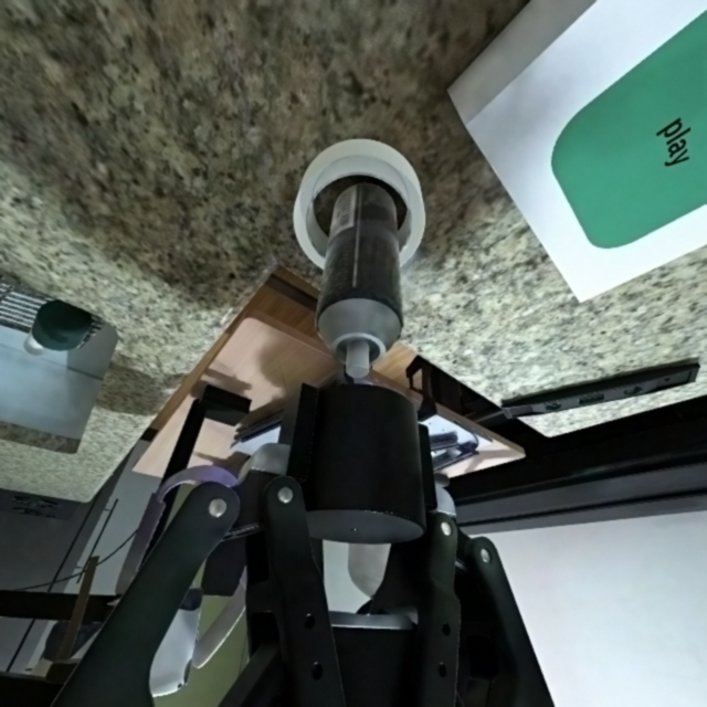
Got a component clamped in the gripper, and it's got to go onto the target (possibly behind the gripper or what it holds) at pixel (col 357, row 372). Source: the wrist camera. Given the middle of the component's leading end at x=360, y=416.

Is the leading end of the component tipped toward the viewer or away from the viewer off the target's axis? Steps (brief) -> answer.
If it were straight, the component would be seen about 63° from end-on
It's seen about 60° from end-on
Its tail end leans 63 - 60 = 3° toward the viewer, so its leading end points away from the viewer
Final answer: Away
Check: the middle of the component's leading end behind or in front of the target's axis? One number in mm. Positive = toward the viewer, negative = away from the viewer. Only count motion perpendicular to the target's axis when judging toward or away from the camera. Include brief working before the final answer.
Leading end at x=360, y=416, target at x=357, y=372
Gap along the axis ≈ 25.9 mm
Pushed straight on, it lands at x=361, y=369
Its miss has a component of 3.0 px toward the viewer
Scale that way ≈ 1.12 px/mm
Offset = 3.0 / 1.12 = 2.7 mm
Final answer: 2.7
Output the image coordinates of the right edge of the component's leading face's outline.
x=416, y=419
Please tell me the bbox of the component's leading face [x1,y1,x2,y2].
[304, 382, 417, 441]
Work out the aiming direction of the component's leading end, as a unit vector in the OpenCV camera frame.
[0.06, -0.75, 0.66]
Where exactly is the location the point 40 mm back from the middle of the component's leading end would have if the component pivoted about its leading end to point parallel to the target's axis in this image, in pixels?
x=356, y=512
